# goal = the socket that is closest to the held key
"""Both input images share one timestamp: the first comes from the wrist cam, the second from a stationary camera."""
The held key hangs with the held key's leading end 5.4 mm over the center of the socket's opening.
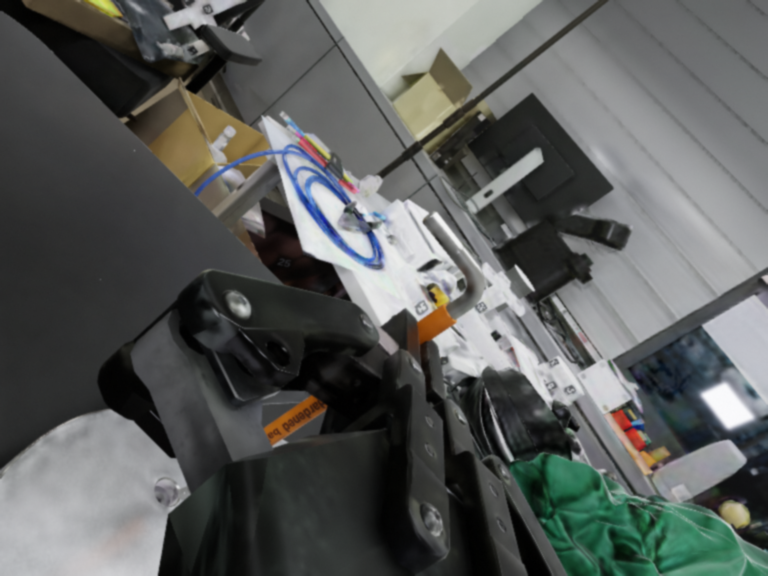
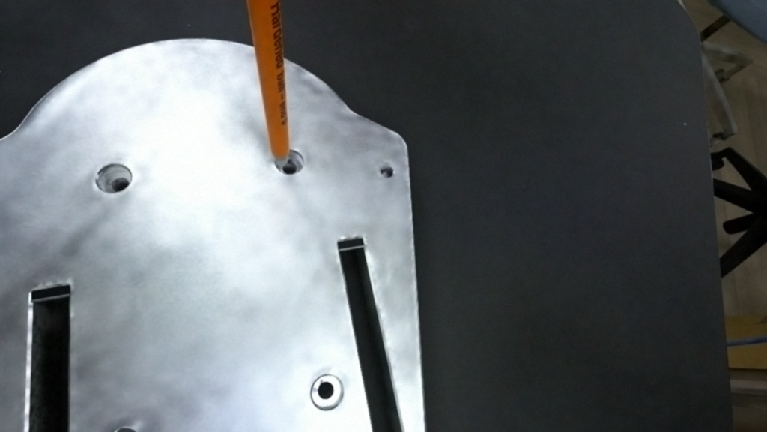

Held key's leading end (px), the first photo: [182, 495]
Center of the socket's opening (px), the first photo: [167, 491]
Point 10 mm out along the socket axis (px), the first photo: [183, 480]
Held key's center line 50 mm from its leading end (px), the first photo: [263, 439]
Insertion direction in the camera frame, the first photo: [-0.77, 0.57, 0.28]
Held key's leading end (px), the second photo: [281, 162]
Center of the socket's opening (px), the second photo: [289, 162]
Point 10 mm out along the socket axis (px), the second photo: [289, 151]
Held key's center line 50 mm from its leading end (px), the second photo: [273, 89]
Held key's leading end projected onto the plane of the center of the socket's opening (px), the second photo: [281, 168]
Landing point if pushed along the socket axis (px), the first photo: [173, 501]

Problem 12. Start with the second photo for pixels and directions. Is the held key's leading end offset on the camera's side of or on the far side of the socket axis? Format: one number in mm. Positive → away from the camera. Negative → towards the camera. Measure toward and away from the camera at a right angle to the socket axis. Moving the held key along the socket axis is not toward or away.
-3.2

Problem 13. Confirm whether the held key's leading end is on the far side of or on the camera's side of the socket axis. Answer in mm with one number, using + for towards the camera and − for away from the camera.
+3.2

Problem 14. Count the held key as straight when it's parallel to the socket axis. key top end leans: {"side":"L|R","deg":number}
{"side":"L","deg":2}

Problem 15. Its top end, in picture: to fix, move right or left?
right

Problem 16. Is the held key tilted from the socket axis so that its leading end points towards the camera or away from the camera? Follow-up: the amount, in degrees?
Towards, 1 degree
